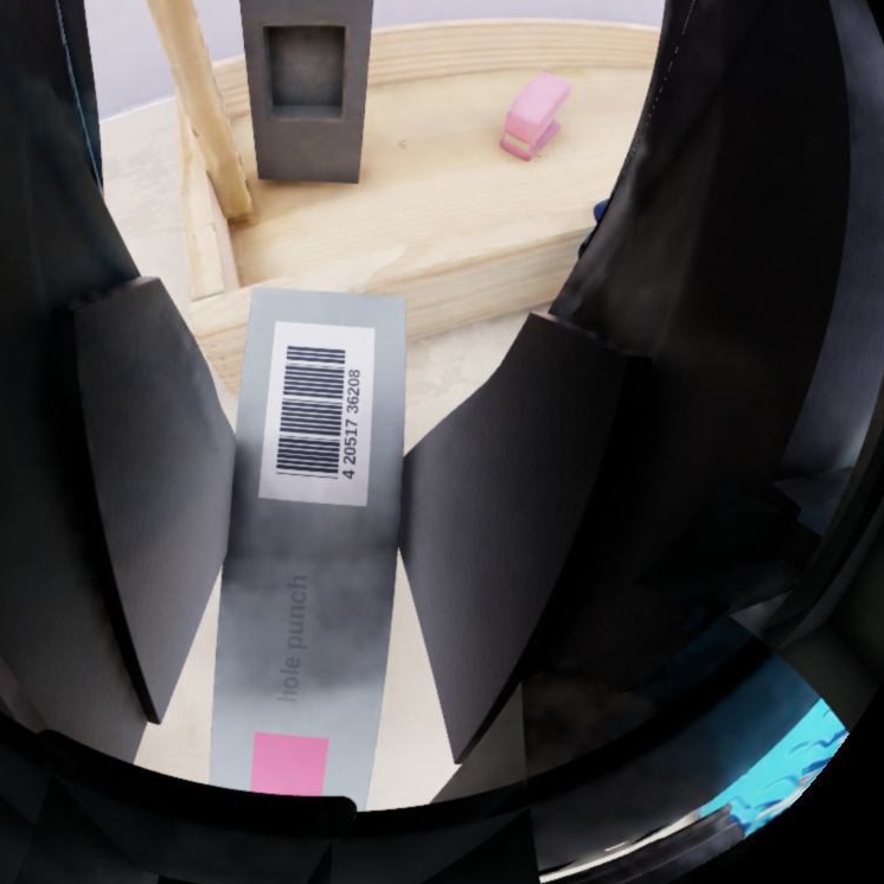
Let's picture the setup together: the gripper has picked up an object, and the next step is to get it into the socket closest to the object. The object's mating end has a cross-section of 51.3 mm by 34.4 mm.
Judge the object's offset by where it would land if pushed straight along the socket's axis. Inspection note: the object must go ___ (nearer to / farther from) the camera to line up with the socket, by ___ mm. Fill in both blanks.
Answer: Farther from, 2 mm

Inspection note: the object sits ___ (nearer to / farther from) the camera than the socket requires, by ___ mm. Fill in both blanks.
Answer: Nearer to, 2 mm

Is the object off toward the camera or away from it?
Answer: toward

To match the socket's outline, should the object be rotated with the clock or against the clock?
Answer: against

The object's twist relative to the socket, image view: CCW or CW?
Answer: CW

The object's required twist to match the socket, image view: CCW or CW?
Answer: CCW

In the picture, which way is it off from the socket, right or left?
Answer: right

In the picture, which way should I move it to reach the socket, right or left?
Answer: left

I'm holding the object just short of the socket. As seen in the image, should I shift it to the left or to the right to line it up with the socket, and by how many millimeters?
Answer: To the left, 18 mm

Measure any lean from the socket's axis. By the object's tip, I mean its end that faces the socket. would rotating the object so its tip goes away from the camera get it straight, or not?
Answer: yes

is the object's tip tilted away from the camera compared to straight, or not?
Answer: no
